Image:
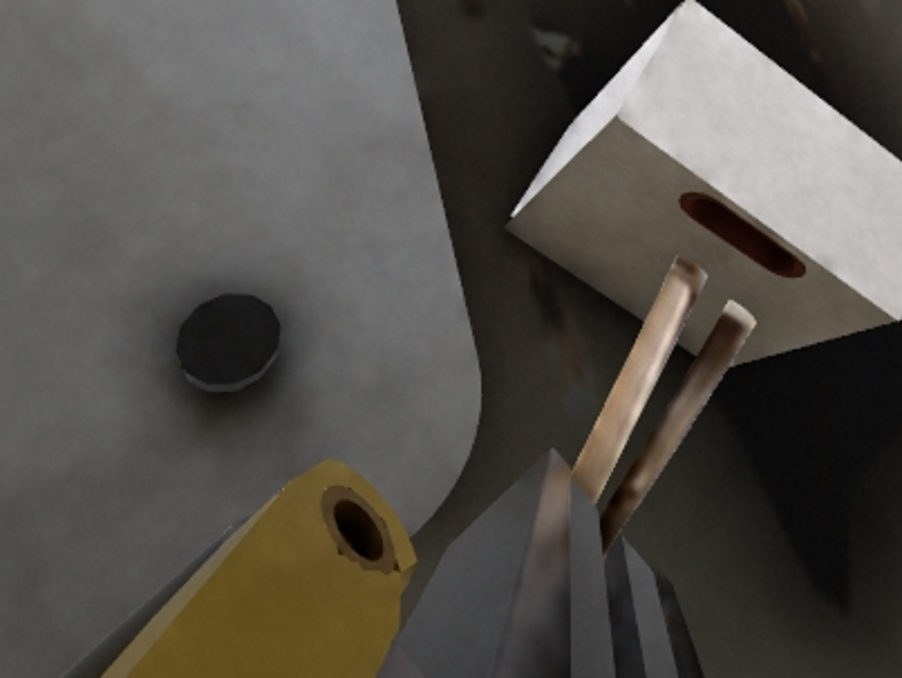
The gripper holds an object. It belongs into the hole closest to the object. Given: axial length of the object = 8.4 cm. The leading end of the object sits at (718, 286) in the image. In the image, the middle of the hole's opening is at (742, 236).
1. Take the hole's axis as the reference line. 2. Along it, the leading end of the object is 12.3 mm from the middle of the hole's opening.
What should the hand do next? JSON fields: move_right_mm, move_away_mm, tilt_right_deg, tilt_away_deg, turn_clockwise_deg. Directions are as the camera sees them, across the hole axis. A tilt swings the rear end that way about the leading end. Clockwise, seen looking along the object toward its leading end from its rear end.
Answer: {"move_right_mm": 1.0, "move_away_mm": -1.9, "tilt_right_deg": 7, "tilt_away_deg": -1, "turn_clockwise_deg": 0}
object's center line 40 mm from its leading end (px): (619, 468)
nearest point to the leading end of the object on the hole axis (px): (723, 284)
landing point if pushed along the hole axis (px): (736, 239)
